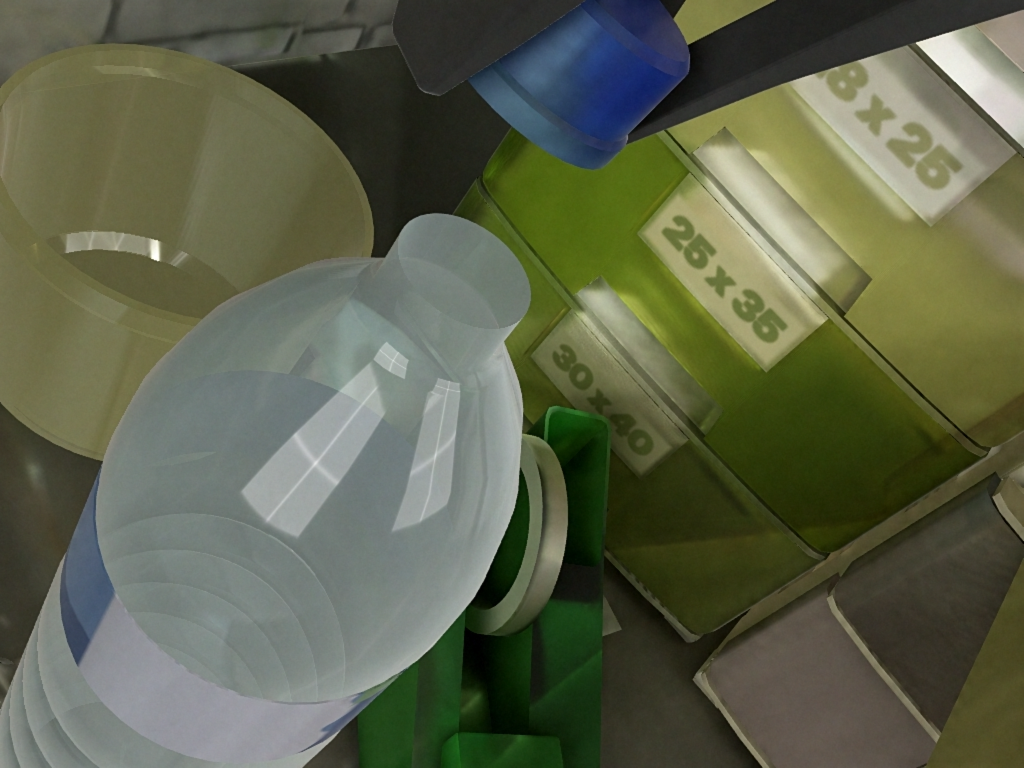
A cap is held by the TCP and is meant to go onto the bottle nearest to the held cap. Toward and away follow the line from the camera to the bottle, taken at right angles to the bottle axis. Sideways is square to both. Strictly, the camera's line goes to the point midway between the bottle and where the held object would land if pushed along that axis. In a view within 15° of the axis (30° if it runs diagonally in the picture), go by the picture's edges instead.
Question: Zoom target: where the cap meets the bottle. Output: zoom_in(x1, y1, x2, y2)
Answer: zoom_in(220, 0, 710, 490)
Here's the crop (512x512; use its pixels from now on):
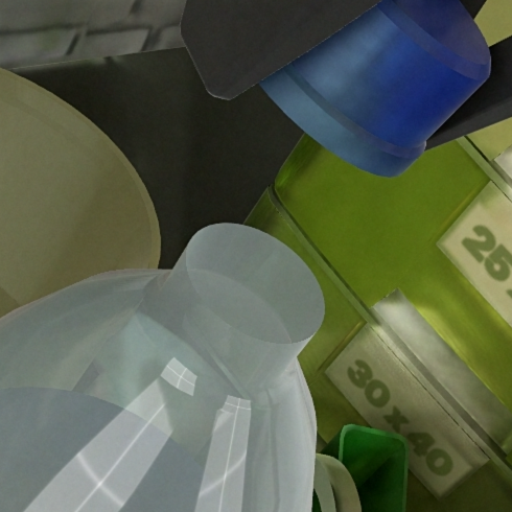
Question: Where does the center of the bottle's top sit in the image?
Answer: [257, 281]
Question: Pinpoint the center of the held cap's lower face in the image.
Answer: [320, 86]
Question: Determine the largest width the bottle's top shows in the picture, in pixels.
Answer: 156 px
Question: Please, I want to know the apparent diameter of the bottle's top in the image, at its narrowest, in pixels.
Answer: 98 px
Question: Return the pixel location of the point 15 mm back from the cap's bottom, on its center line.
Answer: [388, 10]
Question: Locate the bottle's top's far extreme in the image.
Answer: [282, 241]
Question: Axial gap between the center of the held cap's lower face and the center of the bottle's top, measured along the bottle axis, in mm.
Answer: 33.4 mm
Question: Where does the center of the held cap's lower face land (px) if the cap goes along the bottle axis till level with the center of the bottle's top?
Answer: [225, 236]
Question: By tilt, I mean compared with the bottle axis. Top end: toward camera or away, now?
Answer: away
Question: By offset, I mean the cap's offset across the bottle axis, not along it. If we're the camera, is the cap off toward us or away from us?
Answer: away from us
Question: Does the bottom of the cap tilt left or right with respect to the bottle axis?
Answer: left
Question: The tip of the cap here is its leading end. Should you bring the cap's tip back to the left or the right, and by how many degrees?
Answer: The right, 8°
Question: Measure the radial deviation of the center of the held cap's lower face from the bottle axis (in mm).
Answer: 10.0 mm
